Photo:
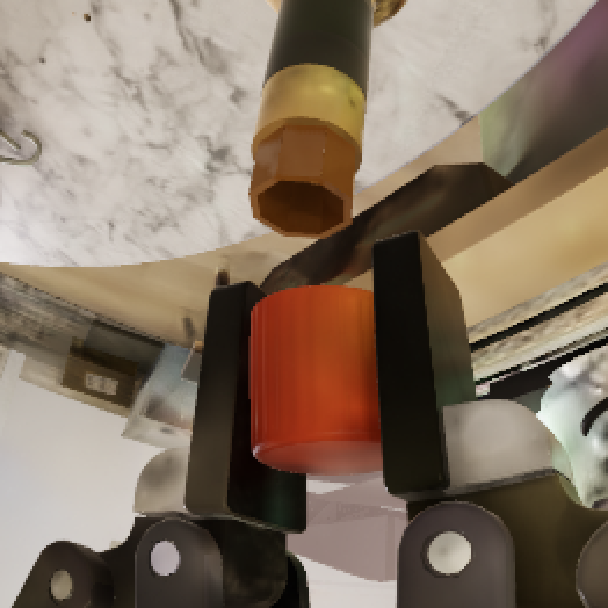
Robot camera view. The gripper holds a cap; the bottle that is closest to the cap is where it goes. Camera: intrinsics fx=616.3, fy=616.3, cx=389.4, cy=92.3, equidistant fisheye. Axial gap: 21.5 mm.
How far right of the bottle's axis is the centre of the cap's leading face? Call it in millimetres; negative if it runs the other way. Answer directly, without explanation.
6.1
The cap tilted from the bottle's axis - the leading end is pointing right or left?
left
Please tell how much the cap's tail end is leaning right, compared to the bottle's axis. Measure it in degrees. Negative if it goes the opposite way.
3
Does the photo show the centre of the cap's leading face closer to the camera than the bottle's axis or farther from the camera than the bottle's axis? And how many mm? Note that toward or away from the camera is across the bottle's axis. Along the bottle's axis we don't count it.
closer, 1.5 mm
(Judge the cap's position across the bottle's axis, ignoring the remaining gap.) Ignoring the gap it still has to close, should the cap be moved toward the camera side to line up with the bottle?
No
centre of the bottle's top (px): (301, 208)
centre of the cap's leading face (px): (329, 321)
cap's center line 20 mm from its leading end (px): (329, 449)
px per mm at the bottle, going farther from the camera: 3.5
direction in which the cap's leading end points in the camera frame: [-0.05, -0.67, 0.74]
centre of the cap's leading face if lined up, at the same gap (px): (288, 321)
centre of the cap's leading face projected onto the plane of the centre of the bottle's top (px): (337, 207)
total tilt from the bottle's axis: 3°
